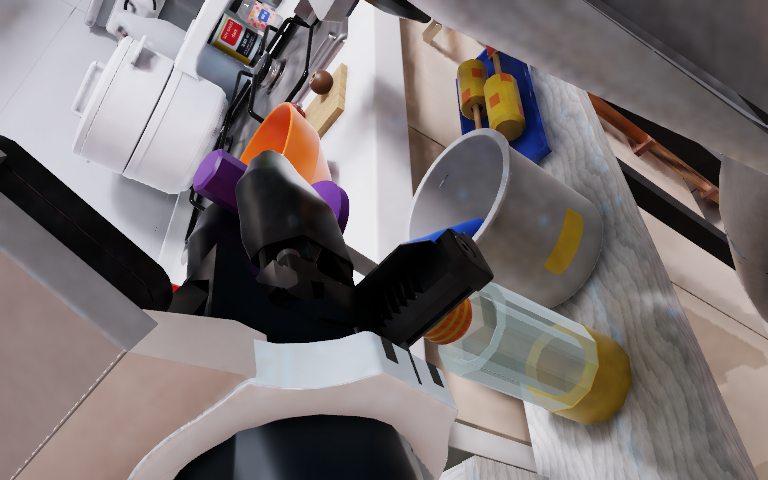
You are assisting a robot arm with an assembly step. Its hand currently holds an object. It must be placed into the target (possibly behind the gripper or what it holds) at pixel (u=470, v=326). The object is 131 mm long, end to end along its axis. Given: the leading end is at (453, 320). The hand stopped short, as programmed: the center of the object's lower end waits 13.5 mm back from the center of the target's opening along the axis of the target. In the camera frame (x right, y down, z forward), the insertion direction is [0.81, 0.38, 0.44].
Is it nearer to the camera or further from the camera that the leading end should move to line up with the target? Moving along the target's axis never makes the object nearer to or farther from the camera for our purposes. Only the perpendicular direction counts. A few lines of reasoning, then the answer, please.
Leading end at (453, 320), target at (470, 326)
Gap along the axis ≈ 13.5 mm
Pushed straight in, it lands at (475, 330)
Its miss has a component of 6.1 px nearer to the camera
Scale that way ≈ 1.34 px/mm
Offset = 6.1 / 1.34 = 4.6 mm
So: further
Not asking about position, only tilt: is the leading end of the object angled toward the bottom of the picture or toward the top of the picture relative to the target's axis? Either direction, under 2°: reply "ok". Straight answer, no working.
down
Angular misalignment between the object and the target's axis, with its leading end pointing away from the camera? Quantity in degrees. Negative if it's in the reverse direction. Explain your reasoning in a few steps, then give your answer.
If it were straight, the object would be seen about 54° from end-on
It's seen about 45° from end-on
Its rear end leans 54 - 45 = 9° nearer to the camera, so its leading end points further from the camera
So: 9
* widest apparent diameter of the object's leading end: 51 px
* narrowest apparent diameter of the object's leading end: 36 px
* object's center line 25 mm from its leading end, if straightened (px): (409, 301)
